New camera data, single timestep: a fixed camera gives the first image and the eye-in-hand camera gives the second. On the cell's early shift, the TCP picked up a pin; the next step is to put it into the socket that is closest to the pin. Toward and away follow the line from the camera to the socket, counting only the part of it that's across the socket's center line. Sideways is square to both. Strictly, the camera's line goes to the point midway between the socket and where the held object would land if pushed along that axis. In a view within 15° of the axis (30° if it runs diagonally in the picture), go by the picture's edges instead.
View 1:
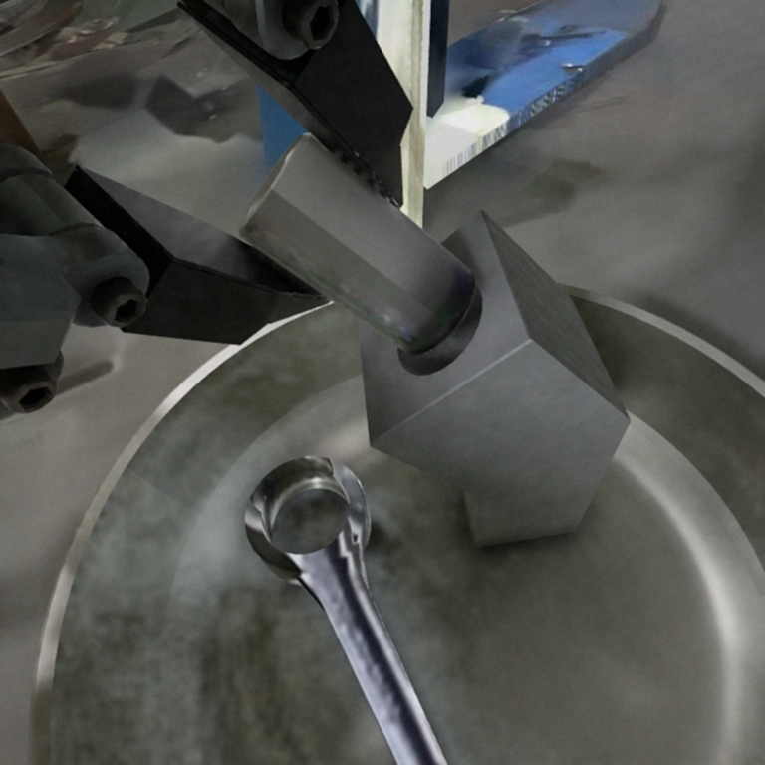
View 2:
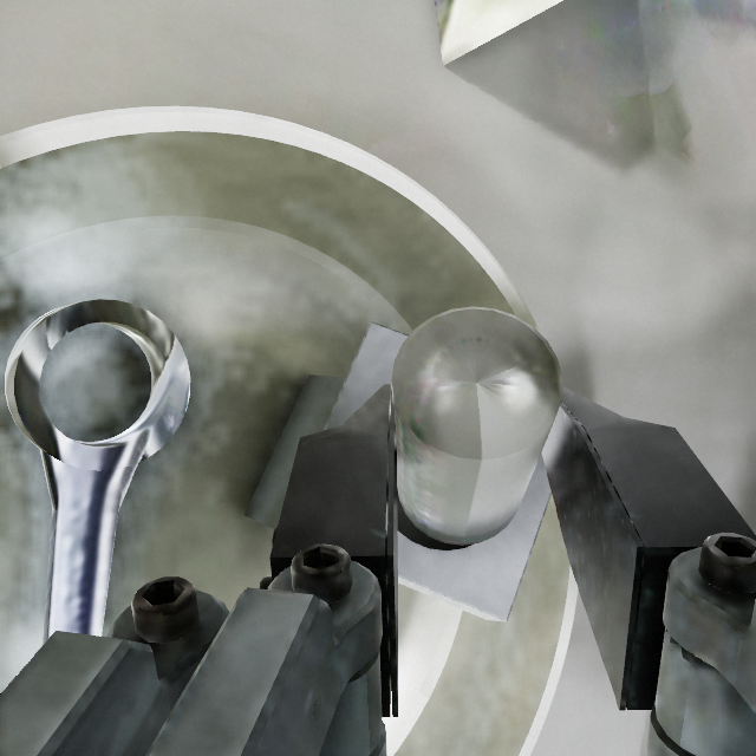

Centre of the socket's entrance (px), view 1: (437, 325)
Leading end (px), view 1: (439, 313)
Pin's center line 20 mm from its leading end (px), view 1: (374, 263)
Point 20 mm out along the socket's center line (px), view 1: (377, 282)
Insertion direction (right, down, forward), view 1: [0.70, 0.40, 0.59]
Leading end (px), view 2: (459, 485)
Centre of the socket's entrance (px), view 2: (444, 482)
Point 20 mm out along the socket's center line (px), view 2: (449, 463)
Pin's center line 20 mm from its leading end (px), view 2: (465, 446)
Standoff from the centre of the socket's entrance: 2.5 mm
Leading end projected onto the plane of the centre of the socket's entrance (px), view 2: (458, 486)
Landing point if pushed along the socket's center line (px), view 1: (446, 318)
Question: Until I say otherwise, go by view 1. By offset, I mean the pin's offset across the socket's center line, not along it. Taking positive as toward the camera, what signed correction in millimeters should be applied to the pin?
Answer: -1.2 mm
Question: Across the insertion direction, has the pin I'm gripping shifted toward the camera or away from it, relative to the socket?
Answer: It has shifted toward the camera.
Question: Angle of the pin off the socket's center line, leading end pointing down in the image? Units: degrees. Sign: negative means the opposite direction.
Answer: 0.9
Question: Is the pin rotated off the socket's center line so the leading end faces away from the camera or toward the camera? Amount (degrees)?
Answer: Toward, 9.9°
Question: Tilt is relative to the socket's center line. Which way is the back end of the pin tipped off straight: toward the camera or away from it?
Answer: The back end is tipped away from the camera.
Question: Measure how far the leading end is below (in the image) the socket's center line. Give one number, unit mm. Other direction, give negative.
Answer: -2.6
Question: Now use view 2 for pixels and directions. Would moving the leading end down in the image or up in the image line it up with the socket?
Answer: Up
